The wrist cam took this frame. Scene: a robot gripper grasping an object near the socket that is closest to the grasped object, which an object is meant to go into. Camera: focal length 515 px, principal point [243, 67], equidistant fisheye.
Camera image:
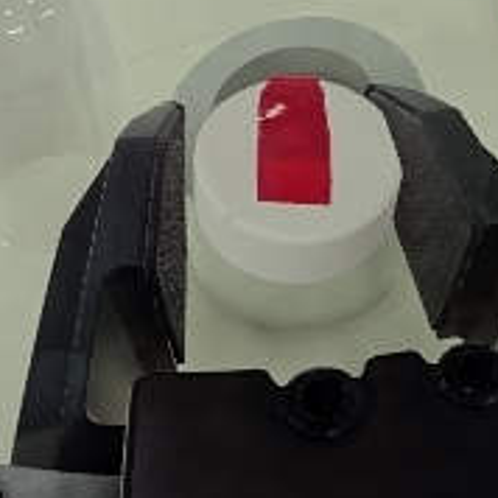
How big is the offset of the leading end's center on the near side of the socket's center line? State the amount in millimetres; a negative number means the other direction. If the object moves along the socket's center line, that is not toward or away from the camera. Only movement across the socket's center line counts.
27.7
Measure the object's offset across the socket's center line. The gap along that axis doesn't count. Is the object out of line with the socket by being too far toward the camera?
Yes
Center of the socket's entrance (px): [291, 105]
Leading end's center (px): [295, 192]
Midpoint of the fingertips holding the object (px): [287, 99]
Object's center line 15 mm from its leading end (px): [299, 145]
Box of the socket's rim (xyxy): [210, 46, 375, 179]
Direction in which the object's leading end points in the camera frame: [0.03, 0.74, 0.68]
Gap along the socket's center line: 6.6 mm
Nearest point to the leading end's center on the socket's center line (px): [287, 88]
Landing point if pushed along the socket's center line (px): [300, 207]
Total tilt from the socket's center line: 12 degrees
